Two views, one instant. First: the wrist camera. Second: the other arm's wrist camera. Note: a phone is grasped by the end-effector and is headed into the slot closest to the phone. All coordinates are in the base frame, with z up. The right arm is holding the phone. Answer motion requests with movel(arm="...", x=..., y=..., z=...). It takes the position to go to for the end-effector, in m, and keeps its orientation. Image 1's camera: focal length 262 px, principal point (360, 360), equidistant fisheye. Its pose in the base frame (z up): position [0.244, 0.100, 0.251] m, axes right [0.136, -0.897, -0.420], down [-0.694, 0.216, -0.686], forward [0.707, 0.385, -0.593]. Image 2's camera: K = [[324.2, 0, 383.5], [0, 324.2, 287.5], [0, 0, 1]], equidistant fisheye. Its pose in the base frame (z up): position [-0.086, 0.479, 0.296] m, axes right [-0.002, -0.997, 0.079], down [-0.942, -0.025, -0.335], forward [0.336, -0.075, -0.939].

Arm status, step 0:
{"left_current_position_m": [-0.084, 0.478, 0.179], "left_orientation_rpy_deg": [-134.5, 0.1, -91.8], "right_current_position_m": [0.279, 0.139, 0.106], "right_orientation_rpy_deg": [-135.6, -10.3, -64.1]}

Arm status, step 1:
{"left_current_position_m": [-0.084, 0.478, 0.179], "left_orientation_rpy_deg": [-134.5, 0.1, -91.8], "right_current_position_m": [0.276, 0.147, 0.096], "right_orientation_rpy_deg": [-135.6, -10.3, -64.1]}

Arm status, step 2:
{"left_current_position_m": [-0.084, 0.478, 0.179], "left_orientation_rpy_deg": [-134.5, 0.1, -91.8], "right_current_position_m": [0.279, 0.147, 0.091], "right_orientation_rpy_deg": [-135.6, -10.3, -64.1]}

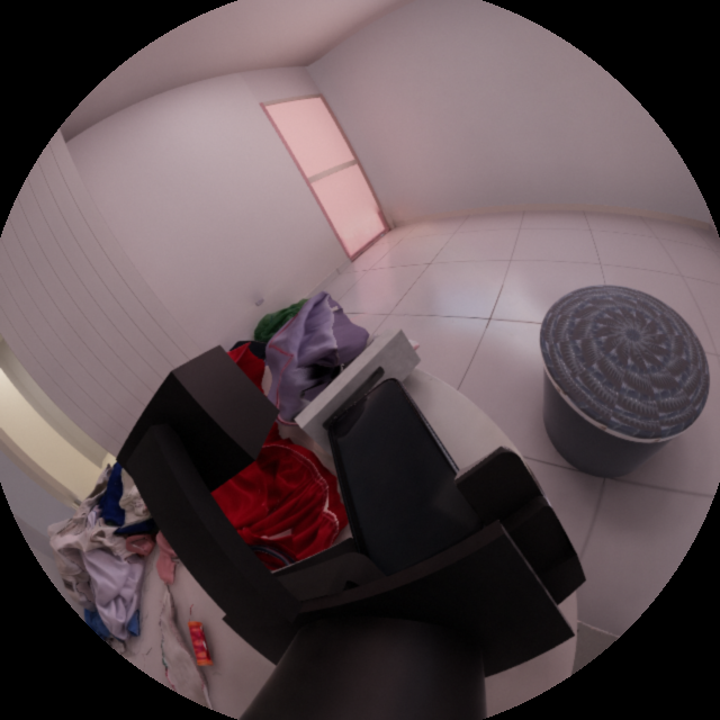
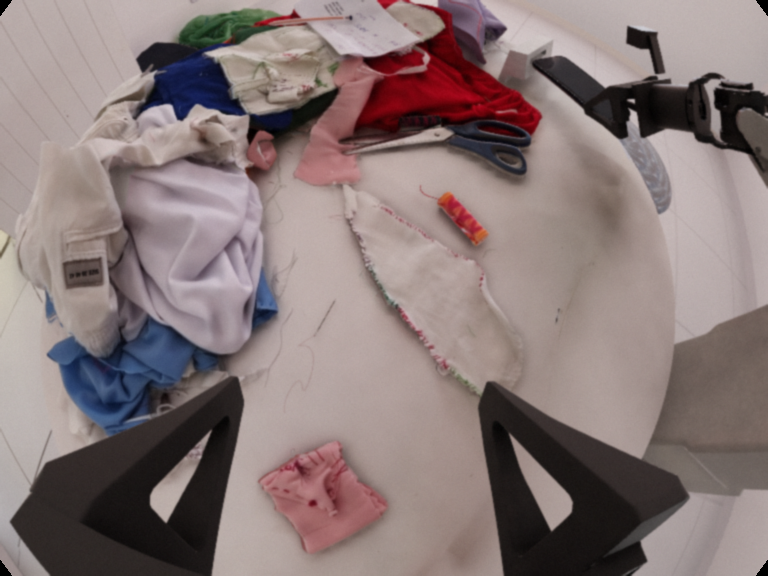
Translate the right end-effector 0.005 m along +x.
movel(arm="right", x=0.284, y=0.147, z=0.091)

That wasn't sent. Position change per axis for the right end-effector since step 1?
[0.003, 0.000, -0.005]
